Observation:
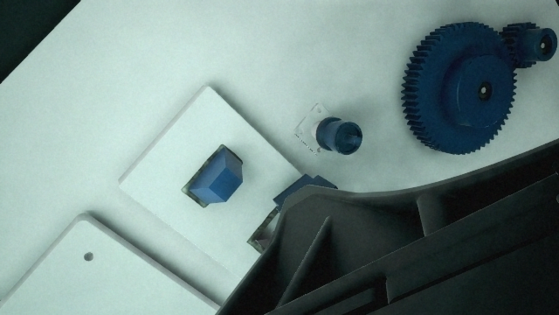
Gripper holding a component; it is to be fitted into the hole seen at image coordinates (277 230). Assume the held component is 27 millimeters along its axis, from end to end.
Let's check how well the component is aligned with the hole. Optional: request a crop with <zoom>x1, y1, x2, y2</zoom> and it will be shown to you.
<zoom>210, 90, 420, 300</zoom>
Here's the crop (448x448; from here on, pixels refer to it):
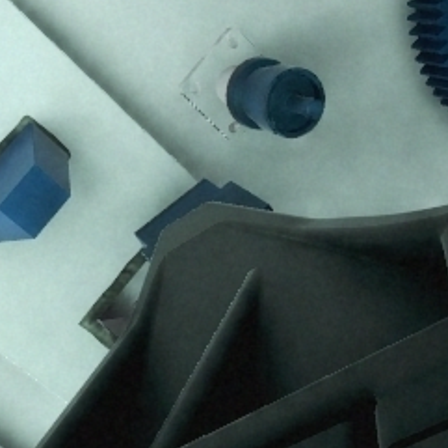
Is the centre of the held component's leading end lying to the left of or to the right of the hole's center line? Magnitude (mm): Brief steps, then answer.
Leading end at x=181, y=222, hole at x=143, y=298
Gap along the axis ≈ 3.0 mm
Pushed straight in, it lands at x=174, y=218
Its miss has a component of 30.8 px right
Scale that way ≈ 4.68 px/mm
Offset = 30.8 / 4.68 = 6.6 mm
So: 6.6 mm right
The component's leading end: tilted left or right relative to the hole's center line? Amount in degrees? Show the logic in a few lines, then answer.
Leading end at x=181, y=222
10 mm back along its center line: x=200, y=238
If it were straight, that would be at x=203, y=236
The difference has a component of 2.7 px left
At about 4.89 px/mm, that's 2.7 / 4.89 = 0.6 mm
Its rear end leans asin(0.6 / 10) = 3° that way, so its leading end points right
So: 3° right
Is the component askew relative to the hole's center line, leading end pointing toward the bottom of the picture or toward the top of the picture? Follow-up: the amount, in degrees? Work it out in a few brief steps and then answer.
Leading end at x=181, y=222
10 mm back along its center line: x=200, y=238
If it were straight, that would be at x=203, y=236
The difference has a component of 1.6 px toward the bottom of the picture
At about 5.2 px/mm, that's 1.6 / 5.2 = 0.3 mm
Its rear end leans asin(0.3 / 10) = 2° that way, so its leading end points toward the top of the picture
So: 2° up
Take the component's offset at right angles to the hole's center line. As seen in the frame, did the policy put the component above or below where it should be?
Above
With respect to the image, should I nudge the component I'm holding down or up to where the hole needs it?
down
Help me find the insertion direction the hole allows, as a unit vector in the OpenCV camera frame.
[-0.39, -0.19, 0.90]
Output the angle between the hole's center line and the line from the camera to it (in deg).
30
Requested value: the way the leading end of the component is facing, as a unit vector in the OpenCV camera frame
[-0.33, -0.22, 0.92]
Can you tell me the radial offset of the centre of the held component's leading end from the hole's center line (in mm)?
17.0
